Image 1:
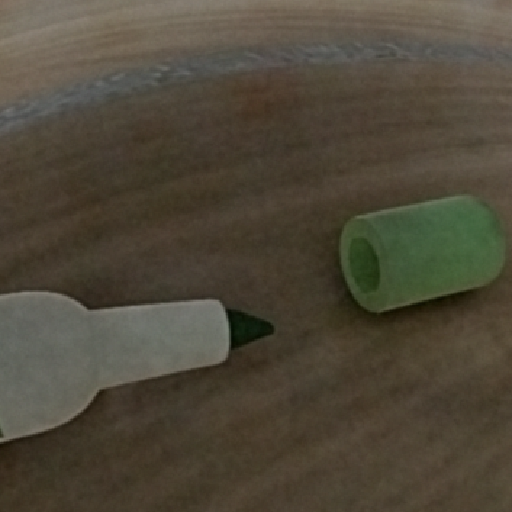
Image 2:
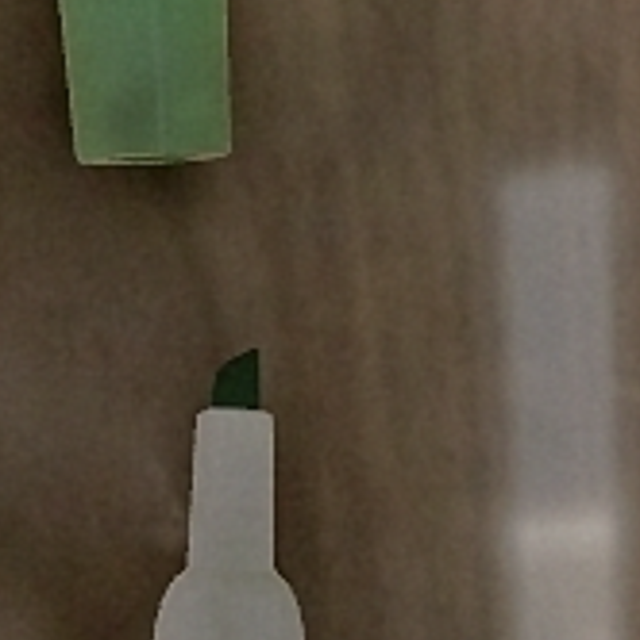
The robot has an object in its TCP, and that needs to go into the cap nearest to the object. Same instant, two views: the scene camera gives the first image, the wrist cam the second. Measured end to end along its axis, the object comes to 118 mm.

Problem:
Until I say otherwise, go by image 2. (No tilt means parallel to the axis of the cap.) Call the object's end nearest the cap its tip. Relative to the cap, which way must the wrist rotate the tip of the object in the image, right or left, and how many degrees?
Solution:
Left, 5 degrees
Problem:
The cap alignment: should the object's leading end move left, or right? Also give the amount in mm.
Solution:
8 mm left
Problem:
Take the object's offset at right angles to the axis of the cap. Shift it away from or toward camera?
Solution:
Away
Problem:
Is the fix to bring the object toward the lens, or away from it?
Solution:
Away from the lens, 2 mm.
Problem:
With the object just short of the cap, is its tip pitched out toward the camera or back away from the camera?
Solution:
Back away from the camera
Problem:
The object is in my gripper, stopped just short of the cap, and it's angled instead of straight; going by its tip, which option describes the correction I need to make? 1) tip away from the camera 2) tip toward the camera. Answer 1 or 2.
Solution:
2
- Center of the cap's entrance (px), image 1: [363, 265]
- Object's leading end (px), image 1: [271, 326]
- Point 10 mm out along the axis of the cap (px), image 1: [306, 280]
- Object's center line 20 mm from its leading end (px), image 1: [118, 348]
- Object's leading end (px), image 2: [244, 348]
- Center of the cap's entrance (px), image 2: [153, 158]
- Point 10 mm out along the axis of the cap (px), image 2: [160, 259]
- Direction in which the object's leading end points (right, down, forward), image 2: [0.03, -1.00, -0.10]
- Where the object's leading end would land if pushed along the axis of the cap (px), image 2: [235, 152]
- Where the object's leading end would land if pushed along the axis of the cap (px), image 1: [394, 289]
